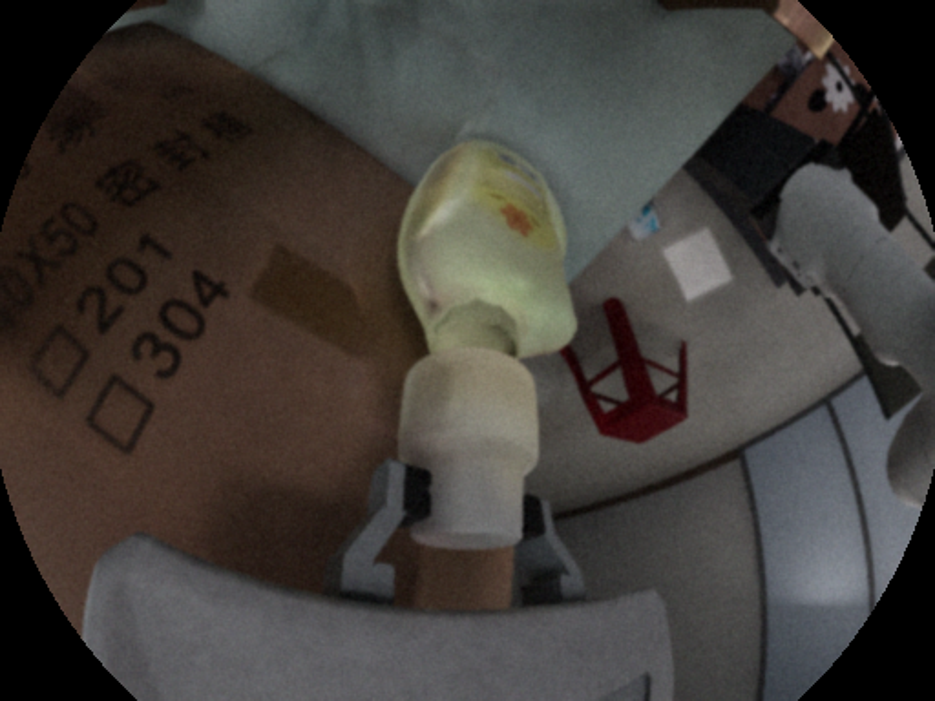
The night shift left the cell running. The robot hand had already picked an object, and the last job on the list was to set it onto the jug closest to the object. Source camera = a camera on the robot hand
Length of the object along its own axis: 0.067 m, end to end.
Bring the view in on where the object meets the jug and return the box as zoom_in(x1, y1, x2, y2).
zoom_in(210, 250, 640, 680)
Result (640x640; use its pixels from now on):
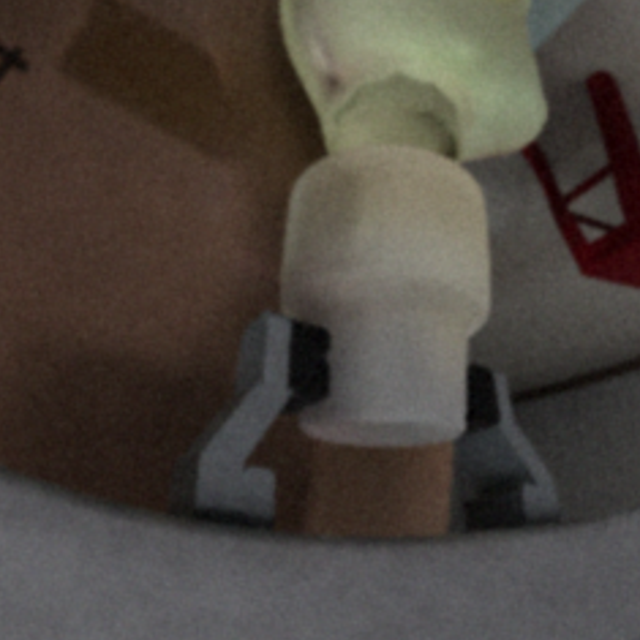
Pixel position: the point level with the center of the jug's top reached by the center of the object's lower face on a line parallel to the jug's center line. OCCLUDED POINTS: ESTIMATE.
(396, 116)
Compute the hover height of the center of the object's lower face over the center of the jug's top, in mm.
37.7
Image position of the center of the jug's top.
(393, 150)
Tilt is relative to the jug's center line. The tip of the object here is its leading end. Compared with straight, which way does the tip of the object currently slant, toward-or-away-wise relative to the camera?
Away from the camera
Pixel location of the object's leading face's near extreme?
(393, 141)
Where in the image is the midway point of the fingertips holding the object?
(383, 350)
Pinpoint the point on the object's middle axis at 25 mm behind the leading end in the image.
(385, 281)
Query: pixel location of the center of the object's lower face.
(387, 207)
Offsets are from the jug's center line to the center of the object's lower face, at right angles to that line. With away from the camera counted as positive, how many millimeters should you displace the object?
18.8 mm
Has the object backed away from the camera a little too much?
No
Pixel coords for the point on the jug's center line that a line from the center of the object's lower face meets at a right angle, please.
(384, 238)
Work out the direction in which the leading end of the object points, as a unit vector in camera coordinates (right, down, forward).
[0.02, -0.73, 0.68]
